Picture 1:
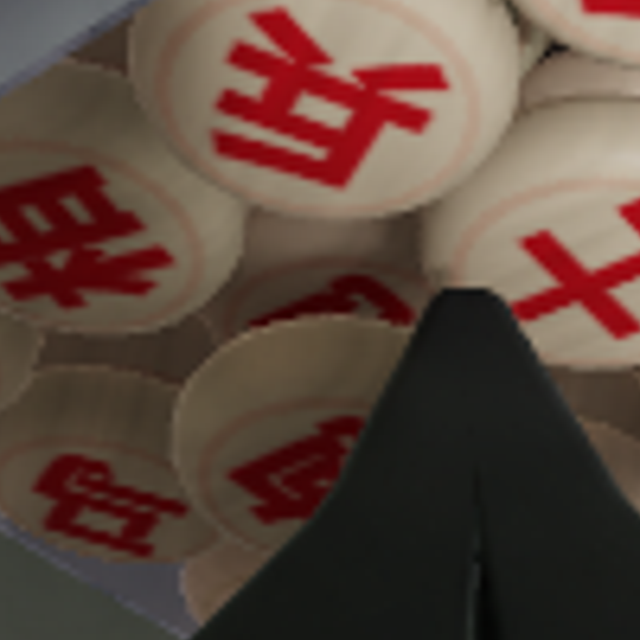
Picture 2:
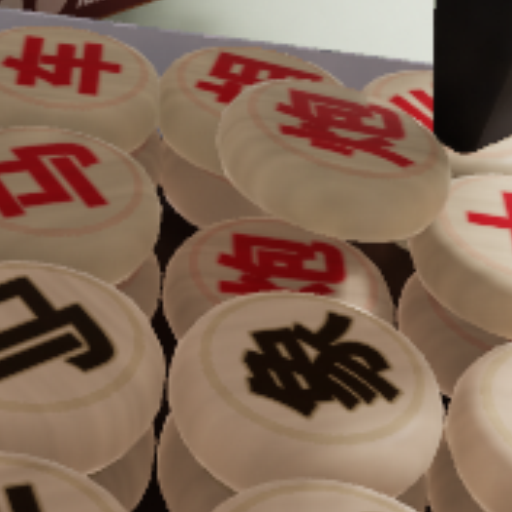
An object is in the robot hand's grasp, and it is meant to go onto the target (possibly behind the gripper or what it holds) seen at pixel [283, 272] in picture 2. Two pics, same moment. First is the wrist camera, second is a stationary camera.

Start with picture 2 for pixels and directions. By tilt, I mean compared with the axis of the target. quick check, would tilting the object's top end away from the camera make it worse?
yes
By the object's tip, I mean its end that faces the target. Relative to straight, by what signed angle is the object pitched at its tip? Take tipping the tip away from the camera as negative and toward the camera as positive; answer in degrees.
+4°
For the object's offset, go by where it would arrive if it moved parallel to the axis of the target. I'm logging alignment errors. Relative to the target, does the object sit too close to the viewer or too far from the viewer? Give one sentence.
It sits too far from the viewer.
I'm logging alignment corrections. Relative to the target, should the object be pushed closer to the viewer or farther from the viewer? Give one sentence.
It should be pushed closer to the viewer.
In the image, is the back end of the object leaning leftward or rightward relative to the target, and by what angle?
Rightward, 4°
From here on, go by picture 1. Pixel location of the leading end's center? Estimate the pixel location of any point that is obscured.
(346, 412)
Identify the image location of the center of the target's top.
(349, 341)
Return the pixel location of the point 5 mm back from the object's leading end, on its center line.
(342, 460)
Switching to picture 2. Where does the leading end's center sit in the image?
(324, 188)
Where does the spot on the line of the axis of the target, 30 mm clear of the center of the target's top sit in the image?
(331, 38)
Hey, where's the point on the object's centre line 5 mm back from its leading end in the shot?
(336, 149)
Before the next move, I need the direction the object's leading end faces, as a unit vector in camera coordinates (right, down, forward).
[-0.23, 0.91, 0.34]
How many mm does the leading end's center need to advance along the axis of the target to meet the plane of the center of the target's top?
10.2 mm
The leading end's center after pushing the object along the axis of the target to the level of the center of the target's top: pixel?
(308, 262)
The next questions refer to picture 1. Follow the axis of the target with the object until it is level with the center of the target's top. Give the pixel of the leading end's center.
(357, 314)
